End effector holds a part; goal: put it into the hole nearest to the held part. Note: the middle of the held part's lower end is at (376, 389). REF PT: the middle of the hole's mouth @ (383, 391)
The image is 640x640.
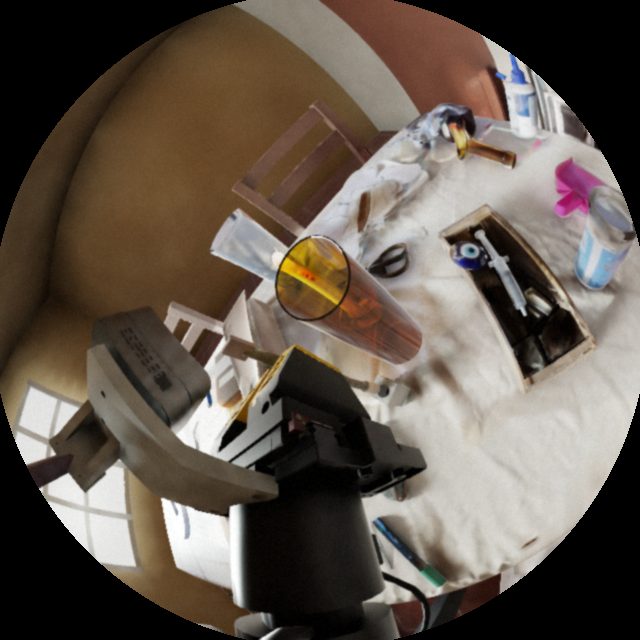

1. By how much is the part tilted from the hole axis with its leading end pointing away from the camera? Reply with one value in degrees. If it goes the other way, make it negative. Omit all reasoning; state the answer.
-2

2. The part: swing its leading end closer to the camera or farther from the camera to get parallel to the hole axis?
Farther

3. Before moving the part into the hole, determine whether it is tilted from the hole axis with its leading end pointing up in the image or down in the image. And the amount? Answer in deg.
0°

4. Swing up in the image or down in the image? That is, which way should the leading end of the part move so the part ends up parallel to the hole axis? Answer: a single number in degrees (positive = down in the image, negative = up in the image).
0

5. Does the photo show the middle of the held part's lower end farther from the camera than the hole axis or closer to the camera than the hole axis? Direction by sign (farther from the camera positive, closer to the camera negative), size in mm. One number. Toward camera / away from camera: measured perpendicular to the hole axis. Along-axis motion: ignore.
8.5

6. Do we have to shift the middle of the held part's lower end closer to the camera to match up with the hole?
Yes
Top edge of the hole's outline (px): (384, 384)
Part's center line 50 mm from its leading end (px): (351, 382)
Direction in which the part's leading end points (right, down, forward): [0.68, 0.36, 0.64]
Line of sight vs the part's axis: 30°

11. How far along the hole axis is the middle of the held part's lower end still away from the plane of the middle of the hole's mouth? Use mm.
Can't tell exactly at this size: about 0 to 19 mm. A closer look would settle it.
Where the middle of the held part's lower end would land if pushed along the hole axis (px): (376, 389)
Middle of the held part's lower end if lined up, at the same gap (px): (383, 390)
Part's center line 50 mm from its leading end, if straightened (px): (352, 383)
